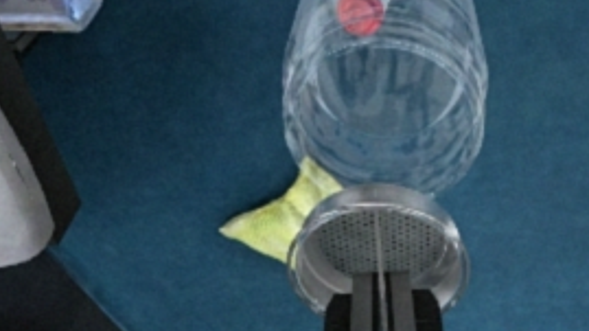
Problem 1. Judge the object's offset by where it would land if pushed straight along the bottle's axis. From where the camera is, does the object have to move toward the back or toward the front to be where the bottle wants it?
front
